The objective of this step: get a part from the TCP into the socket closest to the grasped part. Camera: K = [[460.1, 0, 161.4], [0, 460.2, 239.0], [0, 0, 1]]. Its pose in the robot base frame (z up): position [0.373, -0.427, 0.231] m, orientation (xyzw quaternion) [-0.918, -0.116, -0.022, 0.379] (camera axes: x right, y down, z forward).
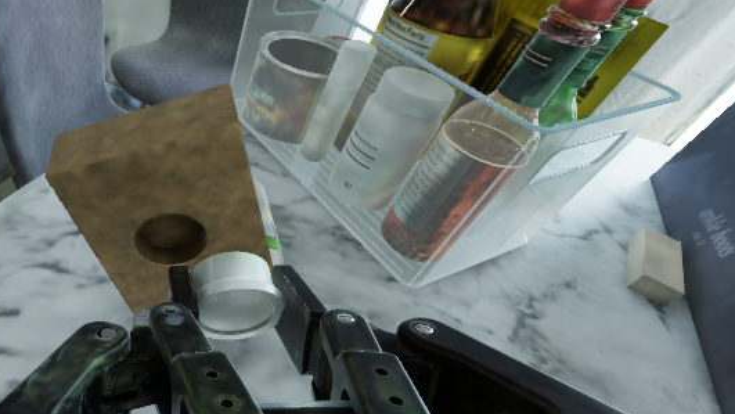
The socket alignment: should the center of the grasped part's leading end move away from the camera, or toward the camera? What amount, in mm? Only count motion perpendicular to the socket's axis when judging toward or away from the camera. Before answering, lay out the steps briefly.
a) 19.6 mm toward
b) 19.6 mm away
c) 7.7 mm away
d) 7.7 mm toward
Leading end at (229, 275), socket at (170, 240)
Gap along the axis ≈ 27.7 mm
Pushed straight in, it lands at (221, 222)
Its miss has a component of 13.1 px toward the camera
Scale that way ≈ 1.71 px/mm
Offset = 13.1 / 1.71 = 7.7 mm
Answer: c

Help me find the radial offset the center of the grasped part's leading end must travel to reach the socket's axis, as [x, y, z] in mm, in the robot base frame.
[-18.7, -4.0, -12.6]

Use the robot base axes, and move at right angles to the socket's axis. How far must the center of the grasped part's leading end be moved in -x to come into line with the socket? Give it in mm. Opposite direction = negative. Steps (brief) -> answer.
Move right ≈ -21.6 mm, along [0.95, 0.20, 0.24]
Move away from the camera ≈ 7.7 mm, along [0.24, 0.05, -0.97]
x: -21.6 × 0.95 + 7.7 × 0.24 = -18.7 mm
Answer: 18.7

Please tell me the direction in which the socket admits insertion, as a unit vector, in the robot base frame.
[-0.21, 0.98, 0.00]

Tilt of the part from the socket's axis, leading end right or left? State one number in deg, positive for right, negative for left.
-1

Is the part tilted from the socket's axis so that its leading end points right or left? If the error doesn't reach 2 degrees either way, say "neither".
neither

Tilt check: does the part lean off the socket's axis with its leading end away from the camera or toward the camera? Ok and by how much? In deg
Toward, 5 degrees
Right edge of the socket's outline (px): (207, 237)
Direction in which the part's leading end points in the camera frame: [-0.03, -0.77, 0.64]
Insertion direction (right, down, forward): [-0.01, -0.72, 0.69]
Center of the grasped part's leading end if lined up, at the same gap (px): (172, 293)
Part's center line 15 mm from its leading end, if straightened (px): (234, 309)
